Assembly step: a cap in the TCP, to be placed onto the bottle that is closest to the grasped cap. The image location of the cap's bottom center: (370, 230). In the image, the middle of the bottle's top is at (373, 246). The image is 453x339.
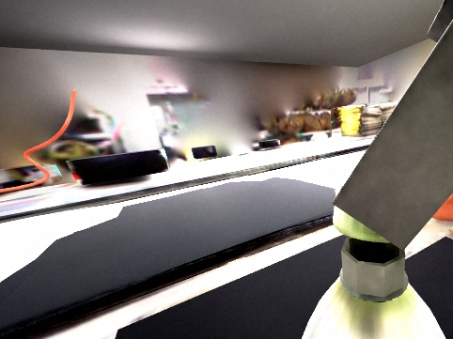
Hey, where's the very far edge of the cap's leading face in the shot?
(370, 222)
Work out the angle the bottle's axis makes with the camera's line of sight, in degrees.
57
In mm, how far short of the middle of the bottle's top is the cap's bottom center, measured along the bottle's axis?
5.2 mm
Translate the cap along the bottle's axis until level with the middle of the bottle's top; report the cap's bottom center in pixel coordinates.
(370, 242)
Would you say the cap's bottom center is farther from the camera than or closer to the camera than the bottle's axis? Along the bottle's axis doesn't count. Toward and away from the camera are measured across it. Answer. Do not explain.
Farther
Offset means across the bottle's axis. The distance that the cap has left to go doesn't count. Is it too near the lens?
No
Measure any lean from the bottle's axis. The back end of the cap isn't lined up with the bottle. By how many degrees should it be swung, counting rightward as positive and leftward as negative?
-6°
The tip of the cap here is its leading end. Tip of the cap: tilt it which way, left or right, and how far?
6° to the right
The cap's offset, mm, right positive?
-0.9 mm
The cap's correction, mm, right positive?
0.9 mm
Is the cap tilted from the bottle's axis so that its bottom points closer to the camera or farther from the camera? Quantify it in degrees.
13 degrees closer
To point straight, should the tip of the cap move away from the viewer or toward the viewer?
away
